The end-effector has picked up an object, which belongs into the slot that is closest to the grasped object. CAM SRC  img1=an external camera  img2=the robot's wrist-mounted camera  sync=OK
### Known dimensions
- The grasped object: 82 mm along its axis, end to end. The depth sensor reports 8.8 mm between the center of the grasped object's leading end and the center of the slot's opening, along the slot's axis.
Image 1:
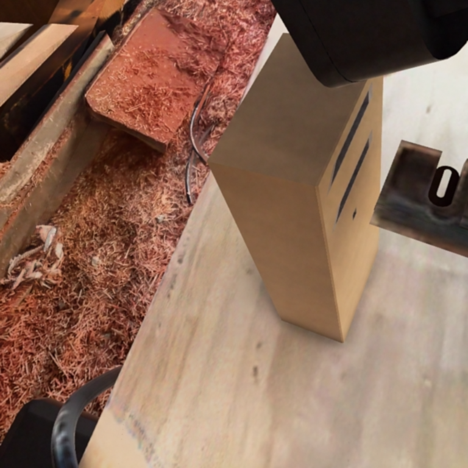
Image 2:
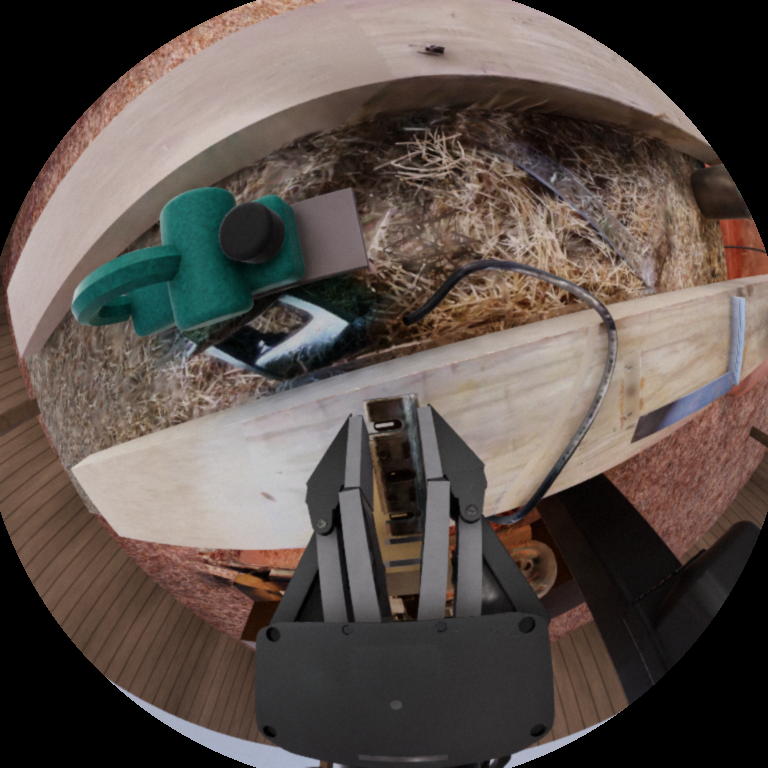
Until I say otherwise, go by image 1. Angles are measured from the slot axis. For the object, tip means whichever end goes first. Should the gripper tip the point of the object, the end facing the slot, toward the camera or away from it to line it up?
Away from it

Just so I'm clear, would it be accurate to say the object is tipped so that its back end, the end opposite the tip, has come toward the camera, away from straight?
No
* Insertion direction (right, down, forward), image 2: [0.15, 0.94, 0.30]

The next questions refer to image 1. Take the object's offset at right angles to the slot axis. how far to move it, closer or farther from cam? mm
farther, 2.3 mm

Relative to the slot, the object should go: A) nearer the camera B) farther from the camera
B
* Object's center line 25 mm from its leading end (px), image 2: (406, 498)
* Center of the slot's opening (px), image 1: (352, 179)
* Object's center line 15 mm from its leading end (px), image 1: (444, 198)

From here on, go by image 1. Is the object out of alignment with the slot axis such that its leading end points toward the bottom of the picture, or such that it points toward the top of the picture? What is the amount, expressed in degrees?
6° up

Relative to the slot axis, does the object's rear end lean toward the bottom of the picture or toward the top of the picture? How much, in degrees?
6° down

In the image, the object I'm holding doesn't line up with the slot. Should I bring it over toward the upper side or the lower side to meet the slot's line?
lower

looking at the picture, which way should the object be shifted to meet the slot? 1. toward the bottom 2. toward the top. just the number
1
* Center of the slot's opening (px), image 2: (412, 539)
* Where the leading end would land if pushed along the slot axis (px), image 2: (412, 543)
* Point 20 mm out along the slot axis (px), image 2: (408, 517)
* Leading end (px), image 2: (411, 533)
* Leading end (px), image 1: (385, 180)
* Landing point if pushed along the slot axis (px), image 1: (352, 173)
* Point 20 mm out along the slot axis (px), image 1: (428, 196)

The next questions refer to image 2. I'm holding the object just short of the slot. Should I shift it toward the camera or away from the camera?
I should shift it away from the camera.

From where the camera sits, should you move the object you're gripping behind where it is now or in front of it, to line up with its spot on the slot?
Behind

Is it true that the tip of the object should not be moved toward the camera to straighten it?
Yes

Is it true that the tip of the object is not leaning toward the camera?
No
